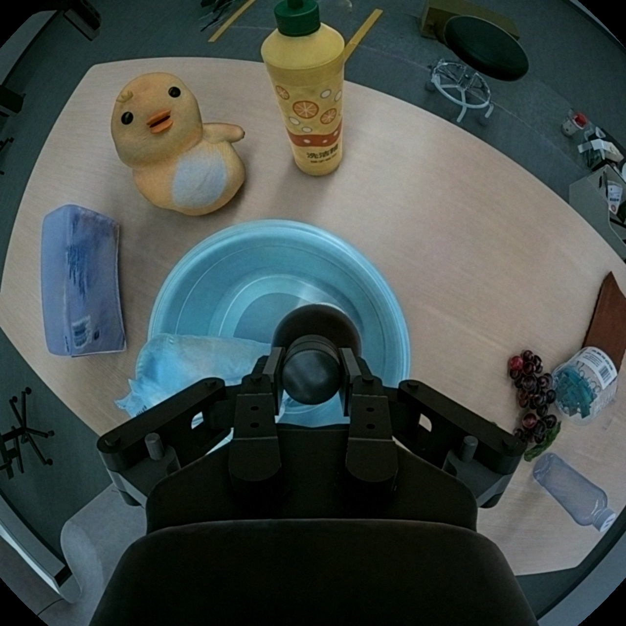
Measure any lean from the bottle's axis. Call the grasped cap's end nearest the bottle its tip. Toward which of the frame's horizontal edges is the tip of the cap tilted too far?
Toward the top edge
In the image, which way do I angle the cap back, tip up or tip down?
Tip down
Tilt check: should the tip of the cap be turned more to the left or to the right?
right
